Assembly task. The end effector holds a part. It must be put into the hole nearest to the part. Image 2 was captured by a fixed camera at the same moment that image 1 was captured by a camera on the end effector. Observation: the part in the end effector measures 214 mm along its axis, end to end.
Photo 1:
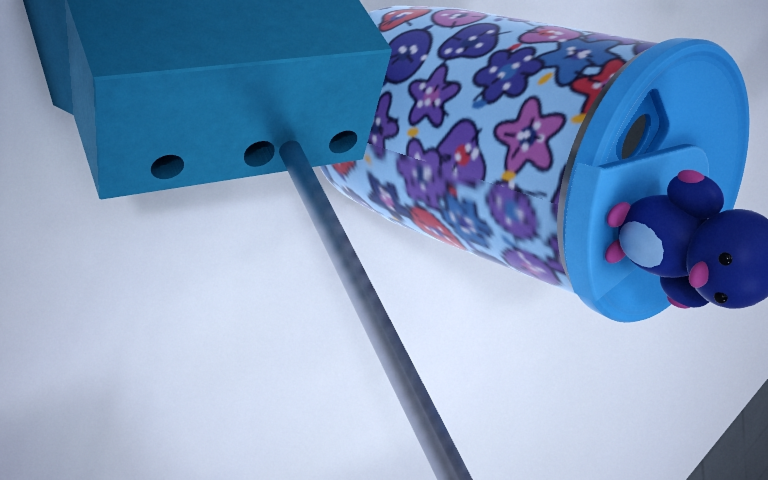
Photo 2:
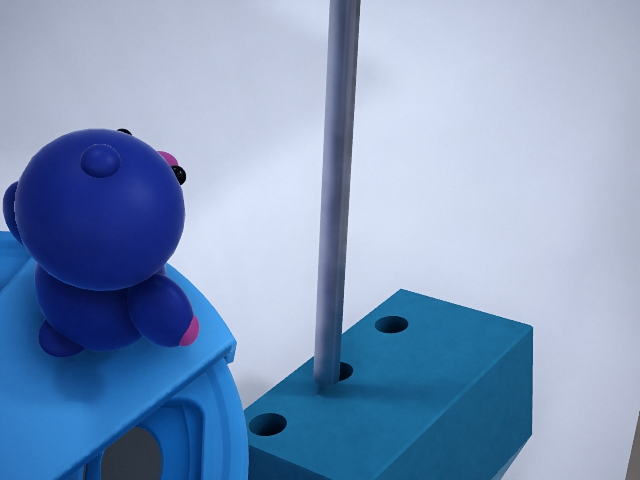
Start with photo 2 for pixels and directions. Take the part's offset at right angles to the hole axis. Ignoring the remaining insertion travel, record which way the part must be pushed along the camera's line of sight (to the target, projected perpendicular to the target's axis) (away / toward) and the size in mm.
Away, 7.5 mm
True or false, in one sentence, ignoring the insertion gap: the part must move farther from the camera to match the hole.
True, it must move farther from the camera.
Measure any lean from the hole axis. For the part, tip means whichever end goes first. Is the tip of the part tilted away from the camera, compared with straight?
Yes
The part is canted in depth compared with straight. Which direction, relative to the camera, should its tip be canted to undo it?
Toward the camera
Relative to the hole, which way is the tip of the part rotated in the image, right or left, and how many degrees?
Left, 9 degrees
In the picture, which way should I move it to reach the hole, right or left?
right
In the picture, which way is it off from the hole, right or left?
left
